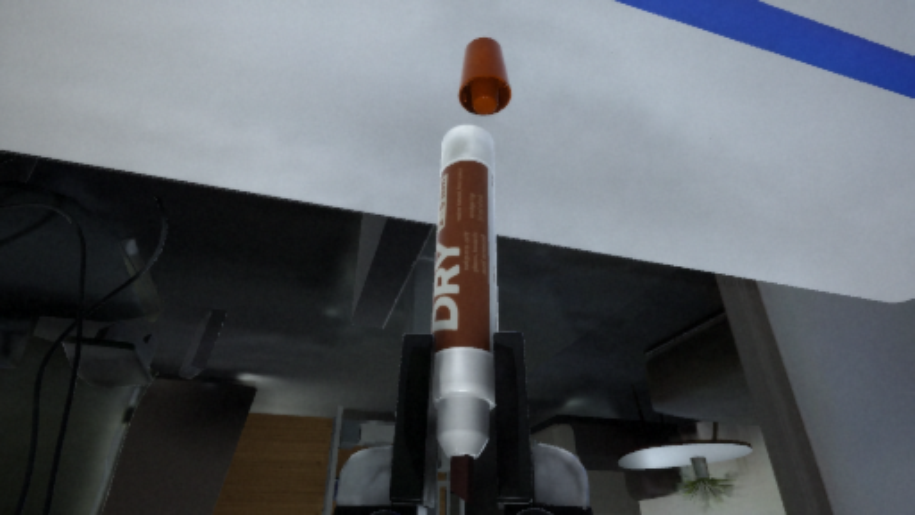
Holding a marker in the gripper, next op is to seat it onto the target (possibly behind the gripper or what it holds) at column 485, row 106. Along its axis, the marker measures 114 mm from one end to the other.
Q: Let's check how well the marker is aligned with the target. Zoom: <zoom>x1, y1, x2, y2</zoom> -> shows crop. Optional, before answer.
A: <zoom>390, 50, 570, 230</zoom>
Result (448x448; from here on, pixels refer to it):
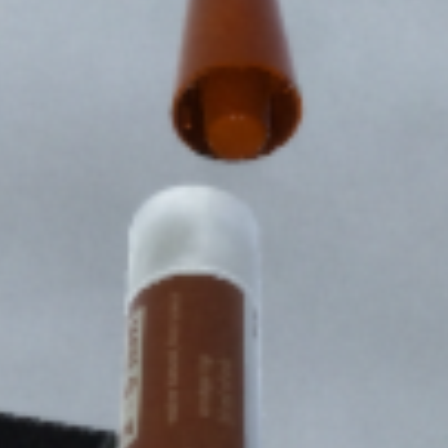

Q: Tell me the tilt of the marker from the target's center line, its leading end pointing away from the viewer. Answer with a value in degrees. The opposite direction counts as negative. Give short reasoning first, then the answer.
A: If it were straight, the marker would be seen about 48° from end-on
It's seen about 41° from end-on
Its back end leans 48 - 41 = 7° toward the viewer, so its leading end points away from the viewer
Answer: 7

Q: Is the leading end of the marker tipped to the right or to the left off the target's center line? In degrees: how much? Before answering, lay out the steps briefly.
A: Leading end at (194, 233)
30 mm back along its center line: (191, 395)
If it were straight, that would be at (197, 412)
The difference has a component of 4.6 px to the left
At about 7.92 px/mm, that's 4.6 / 7.92 = 0.6 mm
Its back end leans asin(0.6 / 30) = 1° that way, so its leading end points to the right
Answer: Right, 1 deg

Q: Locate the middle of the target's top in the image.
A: (237, 140)

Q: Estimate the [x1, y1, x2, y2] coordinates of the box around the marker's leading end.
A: [131, 182, 258, 280]

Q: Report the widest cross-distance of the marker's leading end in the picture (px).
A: 127 px

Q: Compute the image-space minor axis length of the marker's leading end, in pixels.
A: 98 px

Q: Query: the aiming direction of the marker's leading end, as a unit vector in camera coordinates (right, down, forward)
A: [0.02, -0.81, 0.59]

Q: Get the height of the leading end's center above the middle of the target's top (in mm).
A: 15.4 mm

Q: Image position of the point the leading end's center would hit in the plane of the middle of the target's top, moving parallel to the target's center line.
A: (193, 152)

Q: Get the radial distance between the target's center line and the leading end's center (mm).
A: 6.8 mm
